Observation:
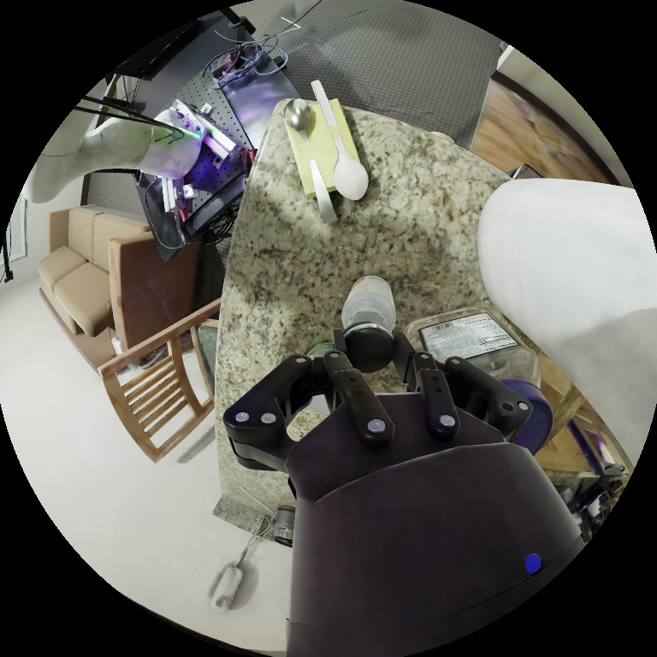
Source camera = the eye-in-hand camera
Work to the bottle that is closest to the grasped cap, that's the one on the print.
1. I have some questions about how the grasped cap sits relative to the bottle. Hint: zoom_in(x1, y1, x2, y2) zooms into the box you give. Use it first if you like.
zoom_in(310, 280, 410, 380)
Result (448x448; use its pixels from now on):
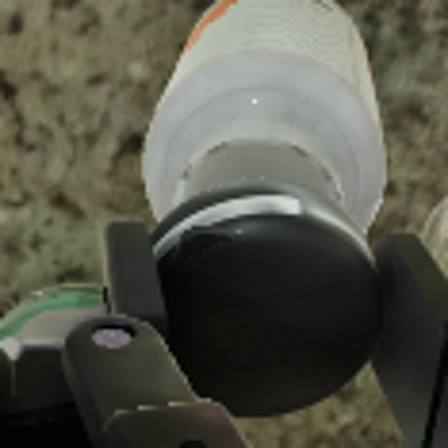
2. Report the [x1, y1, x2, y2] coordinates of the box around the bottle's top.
[171, 135, 344, 295]
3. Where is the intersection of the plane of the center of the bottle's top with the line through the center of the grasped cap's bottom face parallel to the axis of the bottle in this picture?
(259, 232)
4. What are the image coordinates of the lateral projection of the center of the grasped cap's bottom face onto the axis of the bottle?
(251, 262)
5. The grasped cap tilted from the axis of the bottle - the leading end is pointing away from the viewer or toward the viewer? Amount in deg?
toward, 9°
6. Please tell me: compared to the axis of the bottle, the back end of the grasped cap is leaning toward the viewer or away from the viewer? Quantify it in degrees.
away, 9°
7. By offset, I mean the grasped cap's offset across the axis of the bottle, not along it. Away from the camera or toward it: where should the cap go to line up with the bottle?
Toward it
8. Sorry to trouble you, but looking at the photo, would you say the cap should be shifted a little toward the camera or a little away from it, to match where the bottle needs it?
toward
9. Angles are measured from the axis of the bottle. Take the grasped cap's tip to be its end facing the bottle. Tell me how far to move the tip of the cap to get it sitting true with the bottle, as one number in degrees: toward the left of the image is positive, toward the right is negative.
-11°
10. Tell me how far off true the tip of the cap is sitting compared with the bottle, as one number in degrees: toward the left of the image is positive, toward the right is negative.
11°
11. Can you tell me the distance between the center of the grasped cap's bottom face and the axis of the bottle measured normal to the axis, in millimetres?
3 mm
